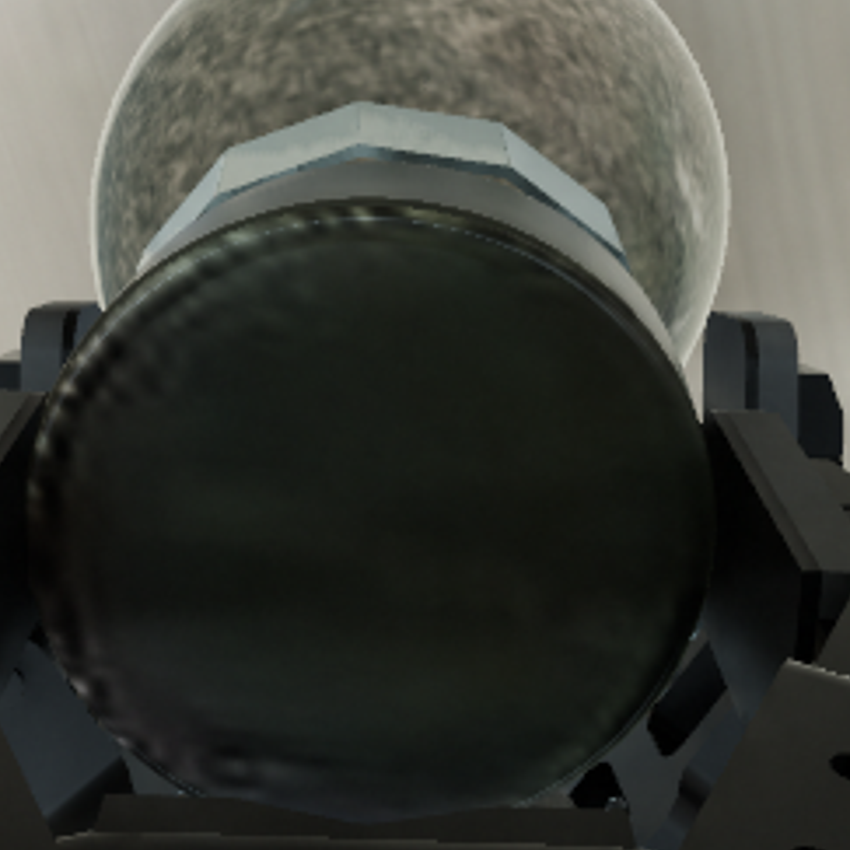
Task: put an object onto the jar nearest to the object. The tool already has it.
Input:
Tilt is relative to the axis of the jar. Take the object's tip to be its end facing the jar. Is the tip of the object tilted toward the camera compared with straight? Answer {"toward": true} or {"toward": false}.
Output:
{"toward": false}
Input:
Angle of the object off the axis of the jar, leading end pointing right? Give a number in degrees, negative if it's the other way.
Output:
0
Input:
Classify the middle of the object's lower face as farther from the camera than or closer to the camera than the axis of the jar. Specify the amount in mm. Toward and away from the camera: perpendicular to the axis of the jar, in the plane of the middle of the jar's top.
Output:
4.2 mm farther
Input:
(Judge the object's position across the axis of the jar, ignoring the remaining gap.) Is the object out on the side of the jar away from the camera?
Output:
Yes
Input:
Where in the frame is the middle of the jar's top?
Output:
(387, 407)
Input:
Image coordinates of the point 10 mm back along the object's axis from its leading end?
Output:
(381, 506)
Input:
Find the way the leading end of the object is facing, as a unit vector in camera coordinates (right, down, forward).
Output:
[0.01, -0.20, 0.98]
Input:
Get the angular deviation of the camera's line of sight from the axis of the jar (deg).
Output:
30
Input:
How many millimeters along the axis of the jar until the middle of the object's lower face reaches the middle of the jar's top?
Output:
4.8 mm
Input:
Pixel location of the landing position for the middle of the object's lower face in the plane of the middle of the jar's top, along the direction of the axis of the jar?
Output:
(382, 441)
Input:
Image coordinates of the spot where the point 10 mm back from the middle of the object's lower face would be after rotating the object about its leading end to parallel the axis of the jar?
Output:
(382, 519)
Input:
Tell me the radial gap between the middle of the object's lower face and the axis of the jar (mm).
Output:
4.3
